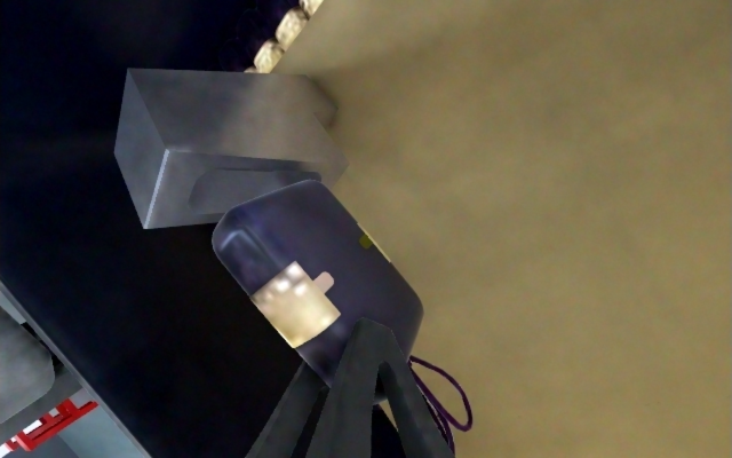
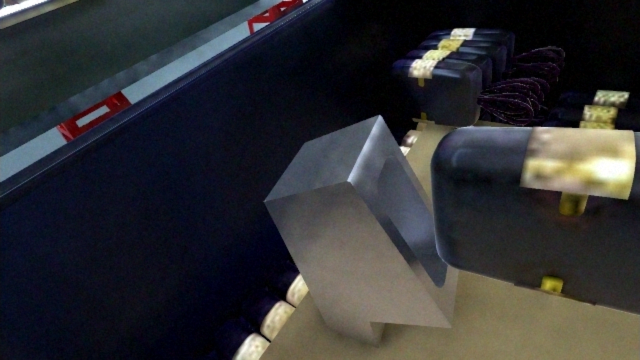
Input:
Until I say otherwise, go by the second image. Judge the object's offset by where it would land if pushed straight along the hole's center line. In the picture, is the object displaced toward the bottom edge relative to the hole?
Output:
No
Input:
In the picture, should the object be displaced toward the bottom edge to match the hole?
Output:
Yes
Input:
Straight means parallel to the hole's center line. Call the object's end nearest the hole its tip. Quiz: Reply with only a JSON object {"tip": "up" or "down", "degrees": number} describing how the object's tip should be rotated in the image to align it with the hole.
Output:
{"tip": "down", "degrees": 18.3}
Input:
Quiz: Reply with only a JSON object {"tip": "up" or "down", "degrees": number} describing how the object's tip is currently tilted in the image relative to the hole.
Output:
{"tip": "up", "degrees": 18.3}
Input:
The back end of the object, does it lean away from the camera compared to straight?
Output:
Yes
